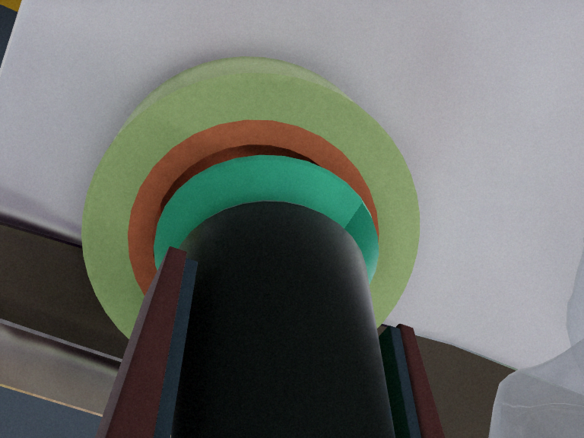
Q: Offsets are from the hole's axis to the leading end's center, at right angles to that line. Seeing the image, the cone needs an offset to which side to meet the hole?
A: The left
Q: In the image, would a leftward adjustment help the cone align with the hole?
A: Yes
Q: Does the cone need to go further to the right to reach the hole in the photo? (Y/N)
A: N
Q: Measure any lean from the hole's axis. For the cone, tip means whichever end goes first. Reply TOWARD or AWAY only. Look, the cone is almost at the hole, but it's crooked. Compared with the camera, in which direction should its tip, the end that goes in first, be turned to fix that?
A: AWAY
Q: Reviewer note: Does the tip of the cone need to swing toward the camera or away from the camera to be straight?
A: The tip needs to swing 13° away from the camera.
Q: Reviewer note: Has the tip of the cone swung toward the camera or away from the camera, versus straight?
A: The tip has swung 13° toward the camera.
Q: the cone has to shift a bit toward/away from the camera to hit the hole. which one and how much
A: away, 4.5 mm
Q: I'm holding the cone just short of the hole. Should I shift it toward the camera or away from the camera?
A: I should shift it away from the camera.
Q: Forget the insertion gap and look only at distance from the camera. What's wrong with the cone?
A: Too close to the camera.
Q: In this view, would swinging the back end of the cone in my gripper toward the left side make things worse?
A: Yes
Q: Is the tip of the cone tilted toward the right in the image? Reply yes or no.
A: yes
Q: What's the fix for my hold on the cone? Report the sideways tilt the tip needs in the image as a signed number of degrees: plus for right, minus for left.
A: -6°
